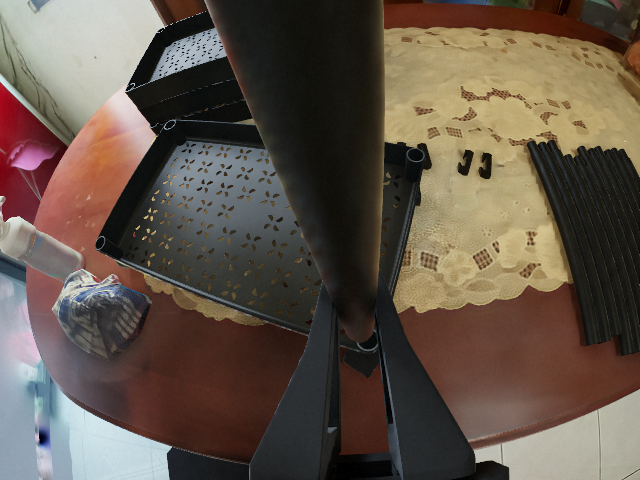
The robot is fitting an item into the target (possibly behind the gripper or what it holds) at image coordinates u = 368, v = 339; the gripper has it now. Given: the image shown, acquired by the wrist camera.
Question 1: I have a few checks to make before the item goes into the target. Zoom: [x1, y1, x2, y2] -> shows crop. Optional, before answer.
[310, 280, 410, 380]
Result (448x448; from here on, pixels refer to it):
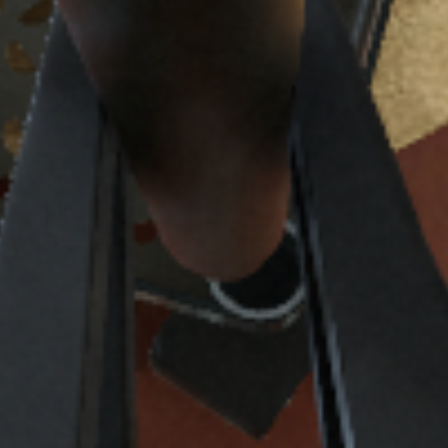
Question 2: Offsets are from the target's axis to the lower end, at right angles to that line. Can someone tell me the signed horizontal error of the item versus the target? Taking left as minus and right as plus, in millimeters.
-4.5 mm
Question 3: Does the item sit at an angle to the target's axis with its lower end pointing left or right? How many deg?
Left, 1°
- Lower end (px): [225, 234]
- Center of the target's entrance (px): [260, 266]
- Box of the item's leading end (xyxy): [177, 188, 273, 282]
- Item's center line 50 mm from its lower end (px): [213, 163]
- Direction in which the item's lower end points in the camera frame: [0.14, 0.42, 0.89]
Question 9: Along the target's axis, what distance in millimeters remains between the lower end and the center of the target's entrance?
Can't tell exactly when looking along the axis: about 8 to 33 mm. A side view would settle it.
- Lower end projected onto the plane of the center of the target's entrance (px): [232, 261]
